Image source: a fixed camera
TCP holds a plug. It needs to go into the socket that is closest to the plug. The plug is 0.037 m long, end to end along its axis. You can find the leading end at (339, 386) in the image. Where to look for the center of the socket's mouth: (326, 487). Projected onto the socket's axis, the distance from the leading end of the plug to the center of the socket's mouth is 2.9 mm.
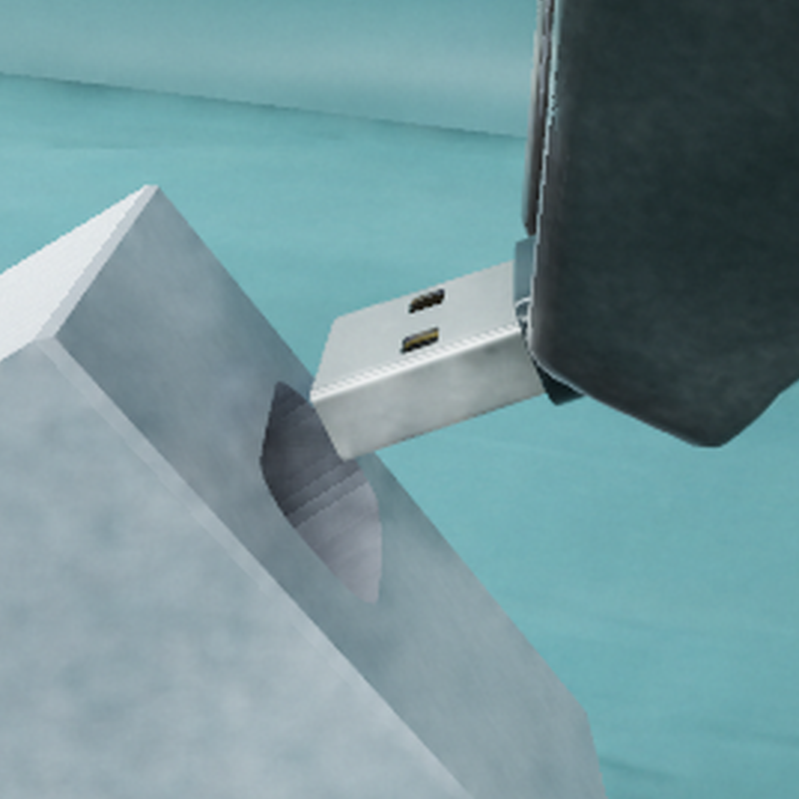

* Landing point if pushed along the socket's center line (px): (297, 412)
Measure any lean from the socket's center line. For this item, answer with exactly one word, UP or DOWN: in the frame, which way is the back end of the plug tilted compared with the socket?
DOWN
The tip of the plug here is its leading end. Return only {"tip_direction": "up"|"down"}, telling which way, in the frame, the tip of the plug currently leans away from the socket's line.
{"tip_direction": "up"}
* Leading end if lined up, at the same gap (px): (370, 460)
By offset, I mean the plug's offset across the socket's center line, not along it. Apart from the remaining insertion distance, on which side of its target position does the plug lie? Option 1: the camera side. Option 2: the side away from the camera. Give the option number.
2
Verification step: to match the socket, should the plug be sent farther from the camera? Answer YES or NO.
NO
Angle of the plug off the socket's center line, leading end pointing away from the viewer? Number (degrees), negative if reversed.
2.3
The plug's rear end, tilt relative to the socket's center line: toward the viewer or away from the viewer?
Toward
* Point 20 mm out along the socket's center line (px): (629, 296)
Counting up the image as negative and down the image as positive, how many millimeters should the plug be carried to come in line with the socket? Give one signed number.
+4.4 mm
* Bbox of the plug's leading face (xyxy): [309, 315, 366, 465]
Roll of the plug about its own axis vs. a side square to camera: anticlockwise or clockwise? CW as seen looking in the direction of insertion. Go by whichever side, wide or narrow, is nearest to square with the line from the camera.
Anticlockwise
